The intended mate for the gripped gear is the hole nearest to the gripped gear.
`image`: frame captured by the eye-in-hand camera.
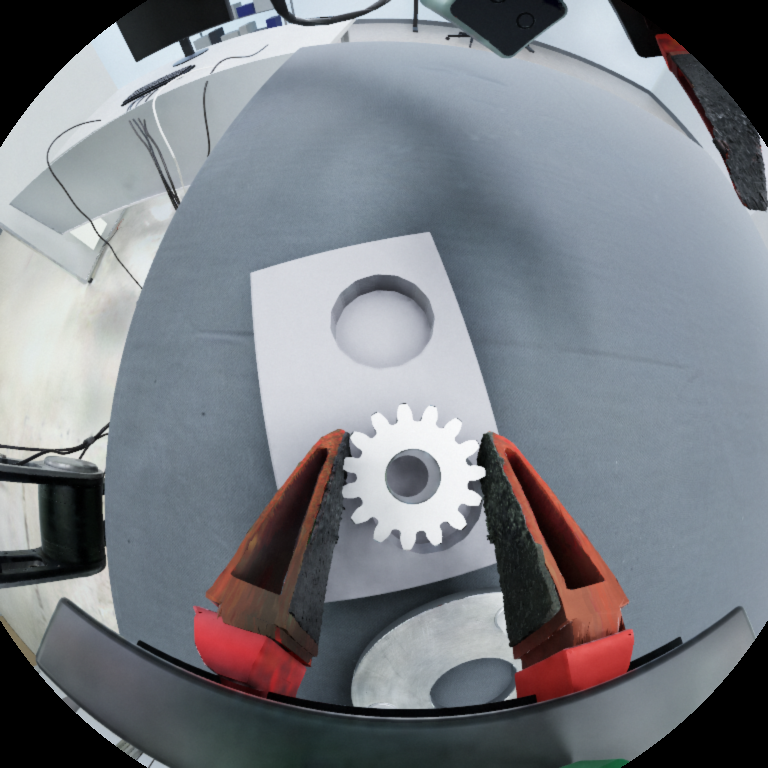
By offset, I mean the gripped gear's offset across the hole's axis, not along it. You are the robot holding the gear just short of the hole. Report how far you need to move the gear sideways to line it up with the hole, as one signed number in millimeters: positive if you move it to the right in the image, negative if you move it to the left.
+8.7 mm
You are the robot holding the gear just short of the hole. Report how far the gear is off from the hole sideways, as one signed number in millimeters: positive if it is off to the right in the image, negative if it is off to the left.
-8.7 mm
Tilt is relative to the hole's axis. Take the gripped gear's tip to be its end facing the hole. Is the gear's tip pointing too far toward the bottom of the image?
Yes
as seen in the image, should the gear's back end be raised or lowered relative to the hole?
it should be lowered.
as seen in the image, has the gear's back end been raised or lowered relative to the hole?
it's been raised.
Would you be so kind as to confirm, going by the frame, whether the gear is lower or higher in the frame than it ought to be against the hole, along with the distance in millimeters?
Higher, 10.3 mm
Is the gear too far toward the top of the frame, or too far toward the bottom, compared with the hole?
Too far toward the top
